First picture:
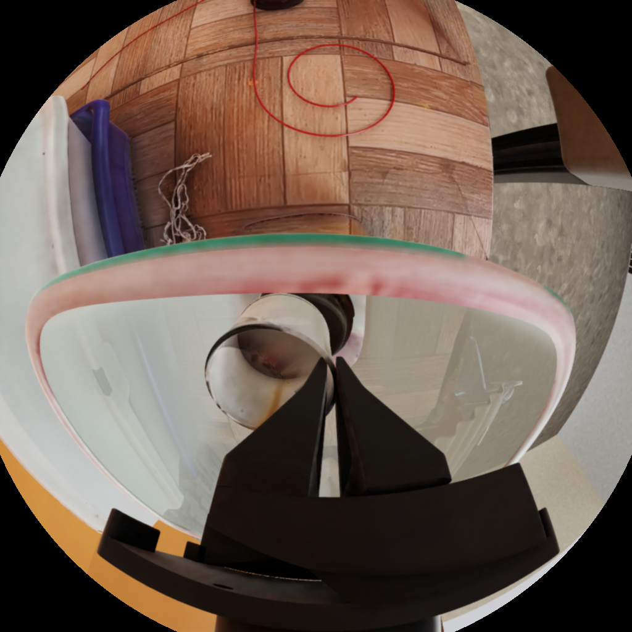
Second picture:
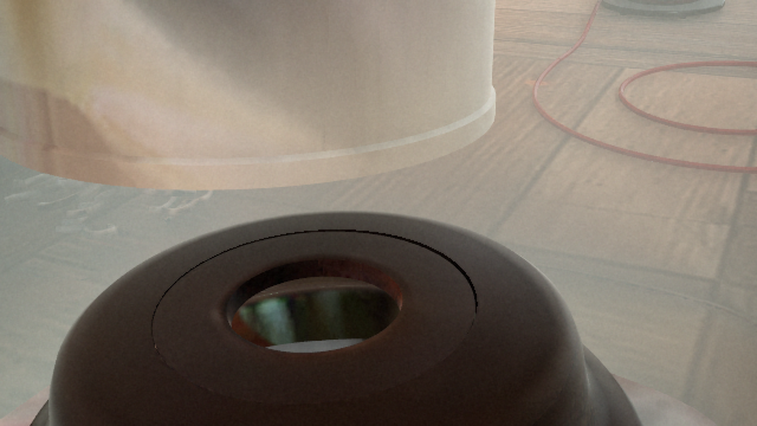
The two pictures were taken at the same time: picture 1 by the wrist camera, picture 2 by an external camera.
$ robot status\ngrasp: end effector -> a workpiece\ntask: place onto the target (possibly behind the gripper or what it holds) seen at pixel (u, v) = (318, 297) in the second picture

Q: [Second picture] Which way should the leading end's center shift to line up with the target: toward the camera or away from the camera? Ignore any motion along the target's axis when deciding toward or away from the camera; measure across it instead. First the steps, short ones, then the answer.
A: The second picture: leading end at [250, 107], target at [318, 297]
The first picture: leading end at [282, 339], target at [303, 334]
Let g be the gap along the axis, d the offset away from the second picture's camera, and s the offset to the right in the second picture
s ≈ -6.3 mm
In the second picture it looks 25.1 mm out along the axis: 0.86 g + 0.51 d + 0.02 s = 25.1
In the first picture it looks 3.8 mm out along the axis: 0.48 g - 0.67 d - 0.56 s = 3.8
Solving: g = 20.8 mm, d = 14.5 mm
So: Toward

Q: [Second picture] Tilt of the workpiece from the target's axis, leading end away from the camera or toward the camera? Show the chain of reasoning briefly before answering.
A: If it were straight, the workpiece would be seen about 72° from end-on
It's seen about 76° from end-on
Its tail end leans 76 - 72 = 4° away from the camera, so its leading end points toward the camera
So: Toward
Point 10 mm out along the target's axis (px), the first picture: [303, 341]
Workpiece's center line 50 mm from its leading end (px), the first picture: [270, 382]
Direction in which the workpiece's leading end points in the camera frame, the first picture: [-0.02, -0.33, 0.94]
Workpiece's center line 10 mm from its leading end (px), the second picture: [245, 30]
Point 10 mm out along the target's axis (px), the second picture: [312, 226]
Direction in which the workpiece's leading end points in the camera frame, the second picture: [0.00, 0.93, 0.36]
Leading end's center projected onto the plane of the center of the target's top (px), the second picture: [265, 249]
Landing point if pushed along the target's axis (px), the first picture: [285, 325]
